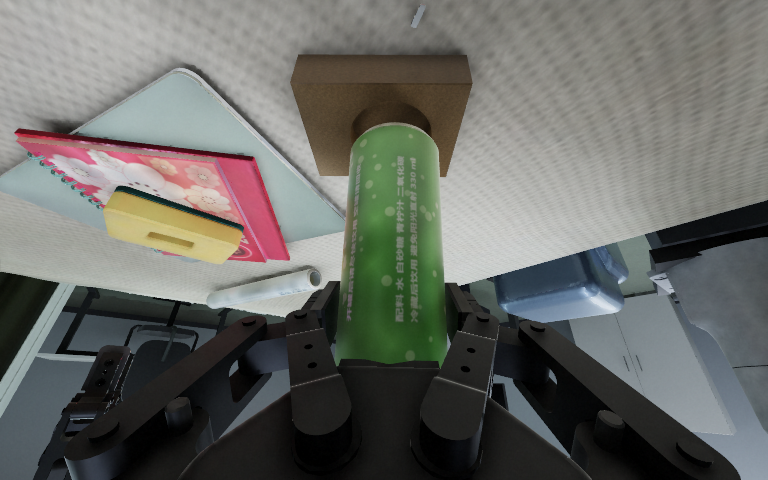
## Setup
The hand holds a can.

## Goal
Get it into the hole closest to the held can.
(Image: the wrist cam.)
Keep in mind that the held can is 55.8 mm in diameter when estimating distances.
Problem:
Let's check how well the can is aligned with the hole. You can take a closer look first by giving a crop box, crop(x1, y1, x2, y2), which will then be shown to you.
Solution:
crop(200, 0, 640, 440)
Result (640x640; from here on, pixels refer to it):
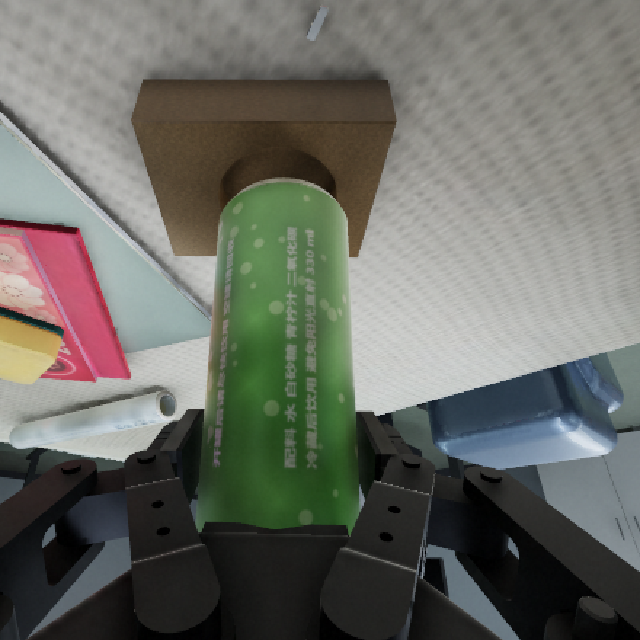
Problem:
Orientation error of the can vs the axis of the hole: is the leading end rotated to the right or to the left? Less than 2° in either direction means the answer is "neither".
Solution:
neither
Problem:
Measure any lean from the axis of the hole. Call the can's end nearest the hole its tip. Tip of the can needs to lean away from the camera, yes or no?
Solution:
Yes
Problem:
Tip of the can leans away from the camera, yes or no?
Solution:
No
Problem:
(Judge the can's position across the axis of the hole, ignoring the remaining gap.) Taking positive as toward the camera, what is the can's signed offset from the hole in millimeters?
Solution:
+7.8 mm
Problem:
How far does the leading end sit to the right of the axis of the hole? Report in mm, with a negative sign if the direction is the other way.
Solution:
+2.6
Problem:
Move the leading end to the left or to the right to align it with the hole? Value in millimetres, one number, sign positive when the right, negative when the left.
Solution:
-2.6
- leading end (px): (282, 216)
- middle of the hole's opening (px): (277, 200)
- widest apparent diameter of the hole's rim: 118 px
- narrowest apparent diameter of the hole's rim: 95 px
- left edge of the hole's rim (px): (218, 201)
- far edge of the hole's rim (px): (277, 242)
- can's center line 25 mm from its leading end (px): (282, 265)
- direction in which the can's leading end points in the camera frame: [0.03, -0.95, 0.33]
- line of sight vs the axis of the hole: 42°
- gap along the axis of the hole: 18.4 mm
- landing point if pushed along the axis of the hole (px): (283, 187)
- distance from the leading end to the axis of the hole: 8.2 mm
